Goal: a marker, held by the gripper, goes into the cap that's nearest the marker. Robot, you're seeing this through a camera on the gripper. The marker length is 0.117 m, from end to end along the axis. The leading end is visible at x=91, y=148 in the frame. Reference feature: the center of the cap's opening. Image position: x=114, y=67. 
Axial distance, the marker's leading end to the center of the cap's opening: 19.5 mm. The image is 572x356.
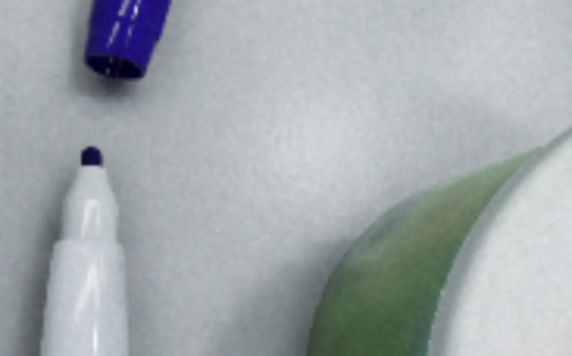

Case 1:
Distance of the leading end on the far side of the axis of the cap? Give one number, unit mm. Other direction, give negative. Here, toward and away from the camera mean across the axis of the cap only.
-2.0
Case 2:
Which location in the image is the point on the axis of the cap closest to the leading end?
x=92, y=150
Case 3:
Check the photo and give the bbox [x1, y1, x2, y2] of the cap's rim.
[87, 55, 141, 79]
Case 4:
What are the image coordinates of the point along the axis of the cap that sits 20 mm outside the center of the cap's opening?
x=92, y=153
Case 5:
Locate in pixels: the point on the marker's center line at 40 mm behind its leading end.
x=84, y=328
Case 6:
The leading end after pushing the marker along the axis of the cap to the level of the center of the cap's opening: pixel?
x=112, y=63
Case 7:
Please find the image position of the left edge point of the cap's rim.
x=87, y=60
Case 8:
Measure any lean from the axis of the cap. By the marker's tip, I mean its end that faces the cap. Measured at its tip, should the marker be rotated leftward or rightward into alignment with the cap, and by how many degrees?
Rightward, 11.7°
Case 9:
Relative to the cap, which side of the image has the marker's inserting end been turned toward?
Left
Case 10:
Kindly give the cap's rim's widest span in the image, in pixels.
56 px
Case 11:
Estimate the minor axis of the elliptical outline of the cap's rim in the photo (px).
20 px
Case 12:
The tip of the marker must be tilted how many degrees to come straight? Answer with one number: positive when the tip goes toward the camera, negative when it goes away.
+5.2°
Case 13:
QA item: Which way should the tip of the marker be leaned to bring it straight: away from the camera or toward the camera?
The tip should be leaned 5.2° toward the camera.
